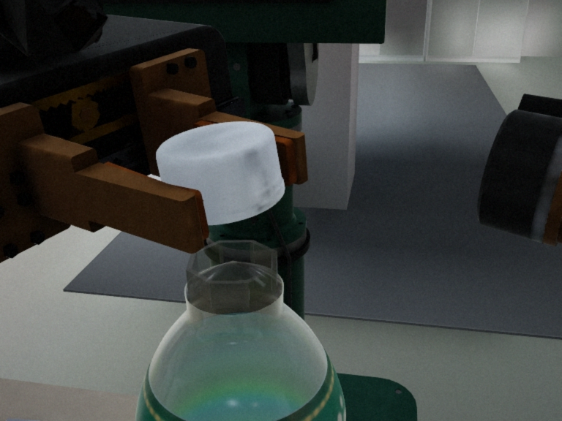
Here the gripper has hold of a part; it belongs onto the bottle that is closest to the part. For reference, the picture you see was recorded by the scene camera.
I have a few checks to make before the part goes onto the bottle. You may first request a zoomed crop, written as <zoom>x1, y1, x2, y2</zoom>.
<zoom>140, 90, 360, 310</zoom>
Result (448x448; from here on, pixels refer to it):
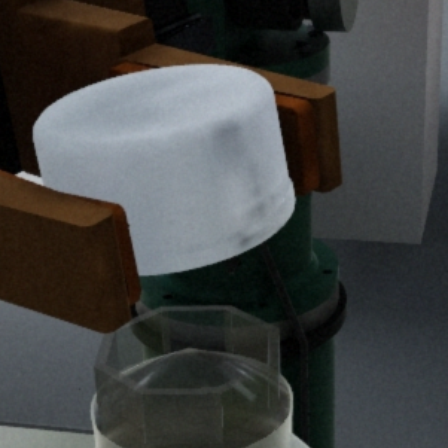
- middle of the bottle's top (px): (189, 346)
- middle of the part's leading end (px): (175, 221)
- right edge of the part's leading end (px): (295, 200)
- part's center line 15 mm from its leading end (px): (153, 108)
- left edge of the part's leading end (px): (55, 241)
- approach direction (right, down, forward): [0.02, 0.91, 0.41]
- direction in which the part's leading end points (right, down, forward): [0.14, 0.89, 0.43]
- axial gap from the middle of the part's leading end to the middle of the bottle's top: 17.2 mm
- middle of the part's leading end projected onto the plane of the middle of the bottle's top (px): (183, 341)

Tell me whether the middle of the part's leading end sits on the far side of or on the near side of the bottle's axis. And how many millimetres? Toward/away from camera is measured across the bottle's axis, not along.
far side, 1.4 mm

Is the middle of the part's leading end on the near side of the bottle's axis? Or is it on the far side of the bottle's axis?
far side

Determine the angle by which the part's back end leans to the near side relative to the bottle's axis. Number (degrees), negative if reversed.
1

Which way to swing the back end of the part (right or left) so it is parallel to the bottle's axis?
right

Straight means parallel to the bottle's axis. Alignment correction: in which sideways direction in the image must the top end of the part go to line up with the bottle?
Right
